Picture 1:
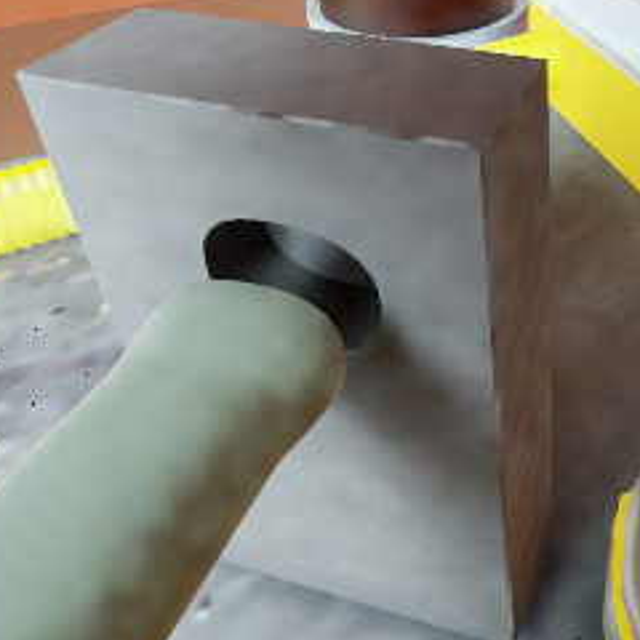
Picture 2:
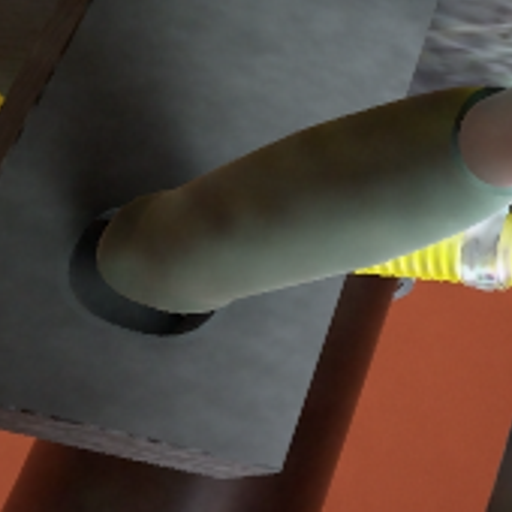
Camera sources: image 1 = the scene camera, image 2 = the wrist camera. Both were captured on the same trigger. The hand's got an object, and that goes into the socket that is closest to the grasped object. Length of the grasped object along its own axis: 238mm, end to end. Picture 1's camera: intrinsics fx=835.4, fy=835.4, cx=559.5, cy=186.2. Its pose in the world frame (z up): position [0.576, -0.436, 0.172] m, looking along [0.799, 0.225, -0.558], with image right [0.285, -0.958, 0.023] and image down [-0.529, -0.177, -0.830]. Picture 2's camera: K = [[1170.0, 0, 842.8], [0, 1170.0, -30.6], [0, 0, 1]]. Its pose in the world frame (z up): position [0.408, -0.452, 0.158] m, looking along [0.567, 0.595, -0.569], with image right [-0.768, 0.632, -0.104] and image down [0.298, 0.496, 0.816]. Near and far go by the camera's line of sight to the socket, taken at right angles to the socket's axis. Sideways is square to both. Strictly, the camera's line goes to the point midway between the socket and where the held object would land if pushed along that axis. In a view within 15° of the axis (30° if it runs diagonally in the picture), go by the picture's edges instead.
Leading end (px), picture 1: x=264, y=334
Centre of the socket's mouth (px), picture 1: x=291, y=286
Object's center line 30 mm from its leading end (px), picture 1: x=122, y=510
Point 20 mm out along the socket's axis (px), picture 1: x=205, y=385
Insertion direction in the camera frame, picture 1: [0.29, -0.53, 0.80]
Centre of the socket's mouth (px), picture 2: x=153, y=270
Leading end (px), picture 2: x=170, y=255
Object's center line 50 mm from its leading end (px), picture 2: x=271, y=222
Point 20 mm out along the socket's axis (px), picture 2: x=200, y=253
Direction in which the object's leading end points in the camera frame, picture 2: [-0.70, 0.27, 0.66]
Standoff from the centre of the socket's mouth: 8.9 mm
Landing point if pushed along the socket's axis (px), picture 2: x=150, y=262
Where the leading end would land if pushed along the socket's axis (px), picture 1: x=299, y=294

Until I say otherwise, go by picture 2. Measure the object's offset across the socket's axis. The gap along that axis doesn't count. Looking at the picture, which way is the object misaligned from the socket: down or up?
Up

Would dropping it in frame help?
Yes

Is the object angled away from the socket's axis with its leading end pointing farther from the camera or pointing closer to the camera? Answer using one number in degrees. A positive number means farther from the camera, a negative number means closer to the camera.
7

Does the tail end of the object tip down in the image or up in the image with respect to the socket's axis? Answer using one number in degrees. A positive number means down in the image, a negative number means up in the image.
1
